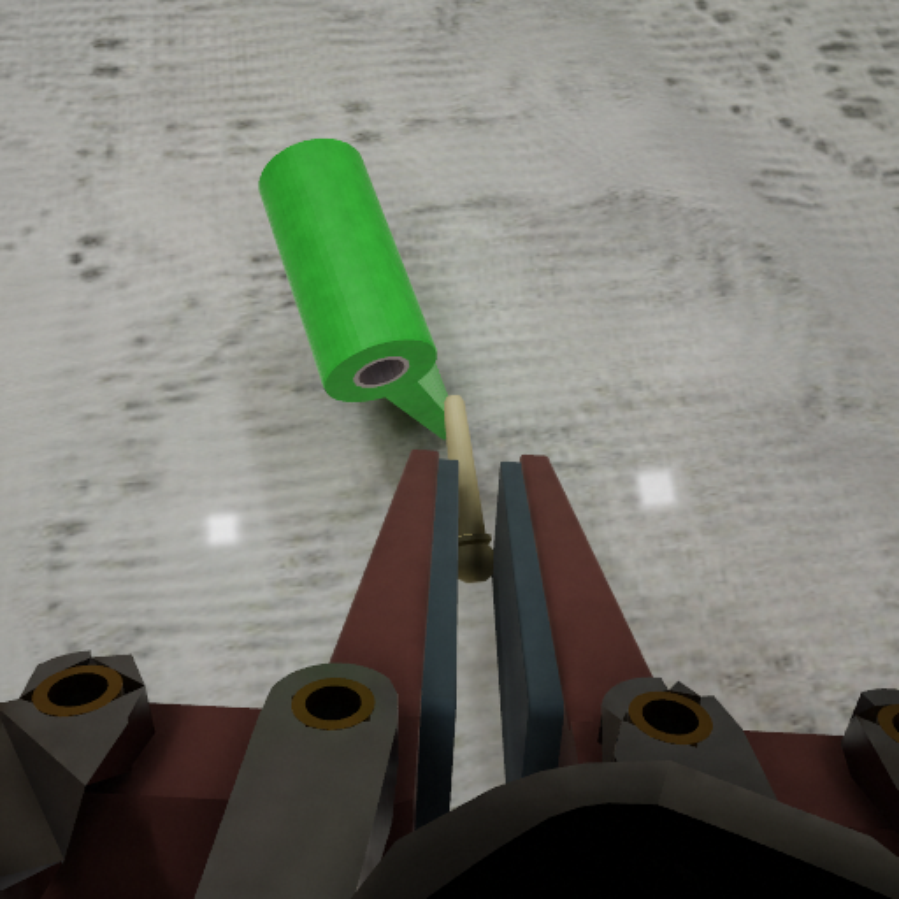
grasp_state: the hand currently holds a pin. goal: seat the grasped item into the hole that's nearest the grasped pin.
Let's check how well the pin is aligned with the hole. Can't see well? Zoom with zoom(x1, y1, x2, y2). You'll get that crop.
zoom(290, 340, 640, 690)
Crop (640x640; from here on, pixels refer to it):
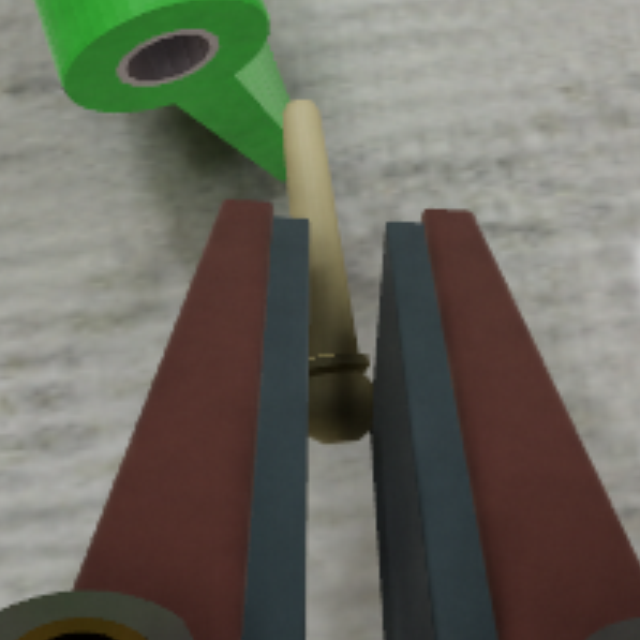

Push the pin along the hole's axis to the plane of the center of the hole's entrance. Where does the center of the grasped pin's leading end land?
(261, 5)

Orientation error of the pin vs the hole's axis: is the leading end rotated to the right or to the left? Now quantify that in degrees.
Right, 13°

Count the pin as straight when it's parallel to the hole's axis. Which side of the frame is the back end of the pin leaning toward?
Left

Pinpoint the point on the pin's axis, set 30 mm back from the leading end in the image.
(341, 442)

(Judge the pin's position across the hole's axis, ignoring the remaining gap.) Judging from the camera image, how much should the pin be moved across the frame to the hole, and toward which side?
9.7 mm toward the left

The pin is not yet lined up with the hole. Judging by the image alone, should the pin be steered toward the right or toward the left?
Toward the left

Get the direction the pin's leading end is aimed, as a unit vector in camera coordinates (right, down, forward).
[-0.12, -0.97, 0.23]

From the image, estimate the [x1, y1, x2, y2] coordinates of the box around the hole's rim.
[126, 34, 209, 81]

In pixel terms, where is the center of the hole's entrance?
(168, 58)

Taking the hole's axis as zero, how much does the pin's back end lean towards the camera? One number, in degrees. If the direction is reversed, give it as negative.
-6

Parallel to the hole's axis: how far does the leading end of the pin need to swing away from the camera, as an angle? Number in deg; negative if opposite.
6

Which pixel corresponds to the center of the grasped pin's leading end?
(299, 103)

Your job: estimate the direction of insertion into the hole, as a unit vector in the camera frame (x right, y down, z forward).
[-0.33, -0.88, 0.34]

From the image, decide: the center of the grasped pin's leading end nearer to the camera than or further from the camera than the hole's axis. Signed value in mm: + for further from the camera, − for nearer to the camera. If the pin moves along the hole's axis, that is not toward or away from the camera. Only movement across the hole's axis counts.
-3.4

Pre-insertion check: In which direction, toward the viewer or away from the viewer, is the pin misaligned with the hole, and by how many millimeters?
Toward the viewer, 3.4 mm

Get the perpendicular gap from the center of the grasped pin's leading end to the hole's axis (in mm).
10.3 mm
